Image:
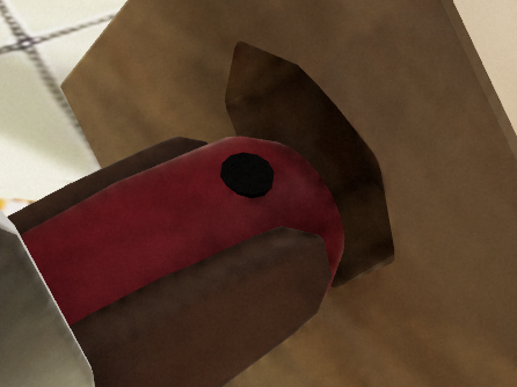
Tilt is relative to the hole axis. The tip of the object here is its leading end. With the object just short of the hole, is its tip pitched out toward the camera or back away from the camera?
Back away from the camera

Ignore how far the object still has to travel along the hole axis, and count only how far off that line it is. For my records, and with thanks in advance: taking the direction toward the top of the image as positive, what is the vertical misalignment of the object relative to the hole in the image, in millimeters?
-3.9 mm

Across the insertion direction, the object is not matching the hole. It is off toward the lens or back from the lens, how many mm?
Back from the lens, 1.9 mm.

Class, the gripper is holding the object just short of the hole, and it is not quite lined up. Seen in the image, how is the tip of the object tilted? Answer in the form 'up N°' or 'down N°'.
up 2°

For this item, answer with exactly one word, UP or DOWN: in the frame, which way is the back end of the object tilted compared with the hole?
DOWN
